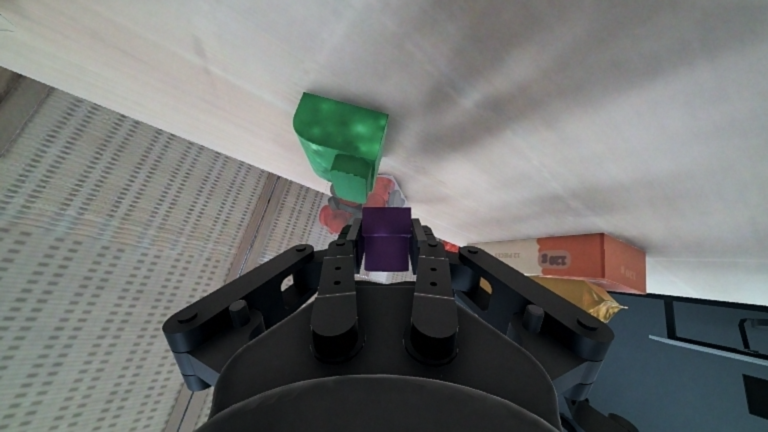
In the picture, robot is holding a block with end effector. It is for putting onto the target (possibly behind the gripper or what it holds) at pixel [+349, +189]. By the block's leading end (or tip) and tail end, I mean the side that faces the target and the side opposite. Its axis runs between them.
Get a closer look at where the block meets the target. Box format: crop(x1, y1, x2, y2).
crop(270, 100, 490, 320)
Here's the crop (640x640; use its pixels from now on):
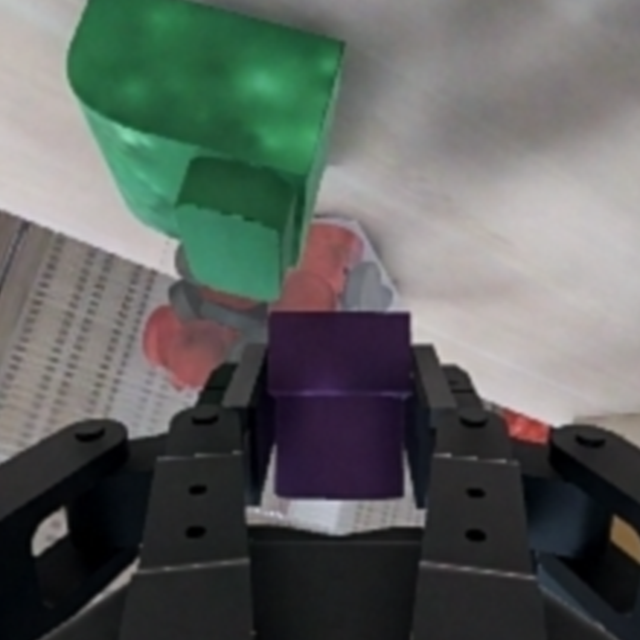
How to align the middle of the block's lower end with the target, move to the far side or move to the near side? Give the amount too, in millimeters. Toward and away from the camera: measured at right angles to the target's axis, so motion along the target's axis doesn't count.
Can't tell exactly from this view: probably between 1.0 mm to the near side and 9.0 mm to the far side. I'd look again from closer, or from another side.
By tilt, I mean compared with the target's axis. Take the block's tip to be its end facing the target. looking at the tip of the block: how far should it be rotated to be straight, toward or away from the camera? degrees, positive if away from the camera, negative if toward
+4.5°
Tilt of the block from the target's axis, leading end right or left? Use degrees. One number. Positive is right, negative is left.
-13.6
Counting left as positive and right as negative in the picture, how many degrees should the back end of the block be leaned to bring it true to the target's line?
13.6°
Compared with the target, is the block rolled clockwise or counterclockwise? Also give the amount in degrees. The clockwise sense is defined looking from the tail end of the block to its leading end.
Counterclockwise, 5.1°
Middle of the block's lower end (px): (339, 336)
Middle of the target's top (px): (232, 261)
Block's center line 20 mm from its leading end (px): (339, 413)
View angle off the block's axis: 80.2°
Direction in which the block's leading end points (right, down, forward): [0.01, -0.99, 0.17]
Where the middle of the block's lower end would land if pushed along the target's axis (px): (352, 286)
